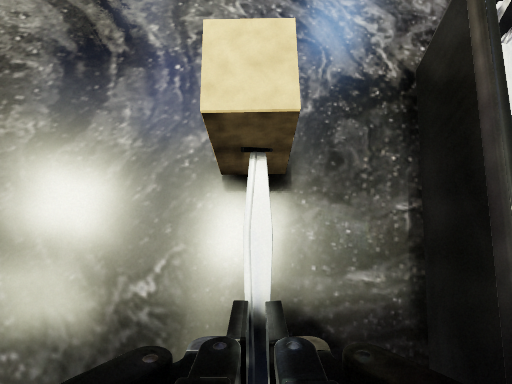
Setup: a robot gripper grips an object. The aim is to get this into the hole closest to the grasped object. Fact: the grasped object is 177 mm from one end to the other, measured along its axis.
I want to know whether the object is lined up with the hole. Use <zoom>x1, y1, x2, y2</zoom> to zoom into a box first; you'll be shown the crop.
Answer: <zoom>190, 140, 300, 250</zoom>
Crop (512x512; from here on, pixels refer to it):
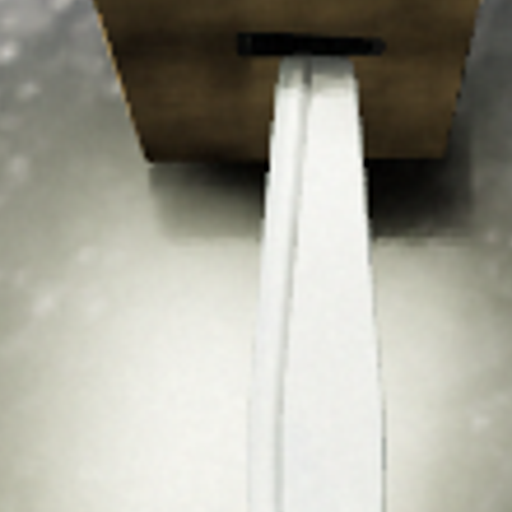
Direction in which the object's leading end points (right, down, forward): [0.01, -0.99, 0.13]
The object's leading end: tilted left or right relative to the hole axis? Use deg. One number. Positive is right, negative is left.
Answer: 1
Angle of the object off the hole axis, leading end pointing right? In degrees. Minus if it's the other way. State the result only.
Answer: 1
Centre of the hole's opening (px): [310, 44]
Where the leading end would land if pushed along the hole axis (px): [317, 47]
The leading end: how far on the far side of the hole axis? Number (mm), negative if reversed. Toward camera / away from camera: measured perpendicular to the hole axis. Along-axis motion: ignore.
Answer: 1
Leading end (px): [317, 55]
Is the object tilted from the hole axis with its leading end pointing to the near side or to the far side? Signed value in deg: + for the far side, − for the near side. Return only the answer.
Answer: -9
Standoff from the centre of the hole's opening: 1 mm
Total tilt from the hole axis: 9°
